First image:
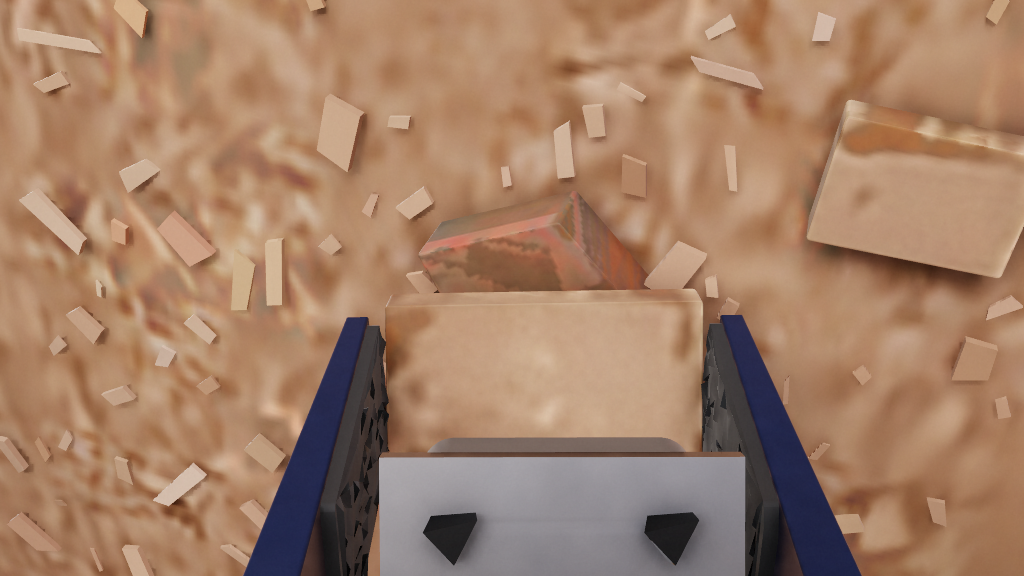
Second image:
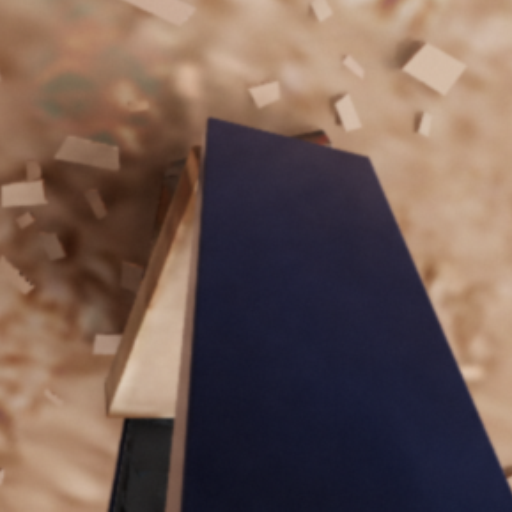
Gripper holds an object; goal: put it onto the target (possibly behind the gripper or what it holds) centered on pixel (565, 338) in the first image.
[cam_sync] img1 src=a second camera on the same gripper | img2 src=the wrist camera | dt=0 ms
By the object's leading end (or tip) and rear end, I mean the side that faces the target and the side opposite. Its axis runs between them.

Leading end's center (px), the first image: (543, 382)
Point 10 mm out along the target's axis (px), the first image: (552, 367)
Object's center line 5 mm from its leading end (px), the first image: (543, 392)
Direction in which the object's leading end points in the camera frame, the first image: [0.01, -0.25, 0.97]
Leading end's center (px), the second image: (221, 281)
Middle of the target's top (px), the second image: (224, 258)
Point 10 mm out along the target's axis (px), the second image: (223, 276)
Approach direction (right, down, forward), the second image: [-0.03, -0.24, 0.97]
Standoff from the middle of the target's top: 14.3 mm
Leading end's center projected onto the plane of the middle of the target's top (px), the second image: (222, 254)
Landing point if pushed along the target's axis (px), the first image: (561, 340)
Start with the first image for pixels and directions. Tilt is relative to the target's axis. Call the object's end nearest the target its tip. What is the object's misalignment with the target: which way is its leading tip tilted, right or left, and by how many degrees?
Left, 8 degrees
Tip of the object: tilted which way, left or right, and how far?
8° to the left
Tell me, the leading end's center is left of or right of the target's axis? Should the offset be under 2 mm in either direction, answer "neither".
neither
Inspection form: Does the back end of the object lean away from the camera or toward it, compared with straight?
The back end leans 20° toward the camera.
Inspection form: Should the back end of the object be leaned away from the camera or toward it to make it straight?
The back end should be leaned 20° away from the camera.
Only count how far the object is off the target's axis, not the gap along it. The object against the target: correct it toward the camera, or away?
toward the camera
